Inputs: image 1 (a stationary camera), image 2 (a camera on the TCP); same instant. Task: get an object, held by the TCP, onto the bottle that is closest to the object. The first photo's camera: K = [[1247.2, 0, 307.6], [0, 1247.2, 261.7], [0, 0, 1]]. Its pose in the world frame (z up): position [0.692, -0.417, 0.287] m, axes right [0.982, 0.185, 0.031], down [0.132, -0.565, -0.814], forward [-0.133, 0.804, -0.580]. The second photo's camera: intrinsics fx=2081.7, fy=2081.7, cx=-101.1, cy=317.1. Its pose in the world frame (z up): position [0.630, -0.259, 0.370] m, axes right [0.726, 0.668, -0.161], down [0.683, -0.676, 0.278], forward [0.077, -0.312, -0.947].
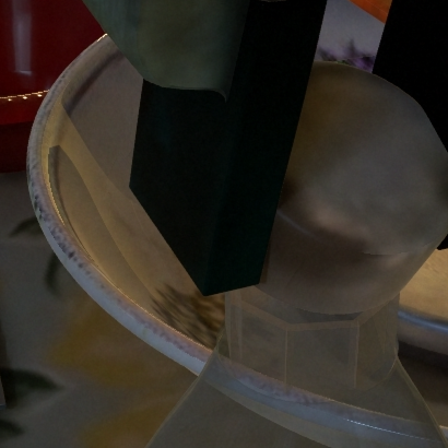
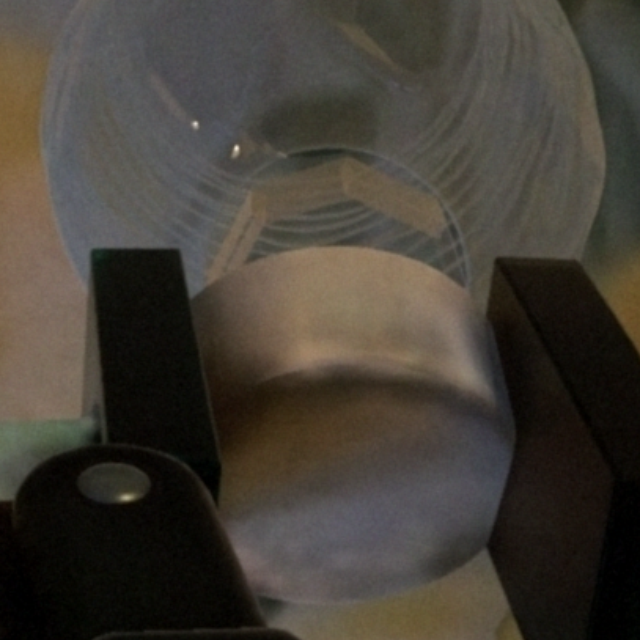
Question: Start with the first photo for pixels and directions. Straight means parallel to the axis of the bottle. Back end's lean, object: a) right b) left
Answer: a
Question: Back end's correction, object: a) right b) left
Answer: b
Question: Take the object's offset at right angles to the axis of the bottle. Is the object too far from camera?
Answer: No
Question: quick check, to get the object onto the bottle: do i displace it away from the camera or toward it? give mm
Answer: away from the camera, 2.6 mm
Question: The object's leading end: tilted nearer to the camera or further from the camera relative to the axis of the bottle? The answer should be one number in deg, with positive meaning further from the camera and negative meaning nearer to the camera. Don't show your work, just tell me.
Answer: 19.5
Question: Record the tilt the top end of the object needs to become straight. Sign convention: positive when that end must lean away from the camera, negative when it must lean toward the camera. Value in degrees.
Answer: 19.5°
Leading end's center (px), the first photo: (309, 219)
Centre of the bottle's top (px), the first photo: (310, 277)
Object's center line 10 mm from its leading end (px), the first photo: (339, 170)
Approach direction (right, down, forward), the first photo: [-0.03, 0.81, 0.58]
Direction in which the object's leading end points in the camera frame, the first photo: [-0.34, 0.53, 0.77]
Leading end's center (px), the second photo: (321, 368)
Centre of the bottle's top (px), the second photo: (340, 310)
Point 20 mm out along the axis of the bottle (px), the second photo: (350, 381)
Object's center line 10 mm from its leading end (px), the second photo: (334, 456)
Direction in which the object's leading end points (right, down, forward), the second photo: [0.05, -0.68, 0.74]
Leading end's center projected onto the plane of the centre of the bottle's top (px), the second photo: (318, 331)
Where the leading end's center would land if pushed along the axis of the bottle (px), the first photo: (307, 289)
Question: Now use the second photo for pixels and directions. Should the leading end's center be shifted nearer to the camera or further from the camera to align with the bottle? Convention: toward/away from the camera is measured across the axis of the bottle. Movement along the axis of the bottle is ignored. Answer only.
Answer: Nearer
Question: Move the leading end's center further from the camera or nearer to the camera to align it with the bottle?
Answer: Nearer
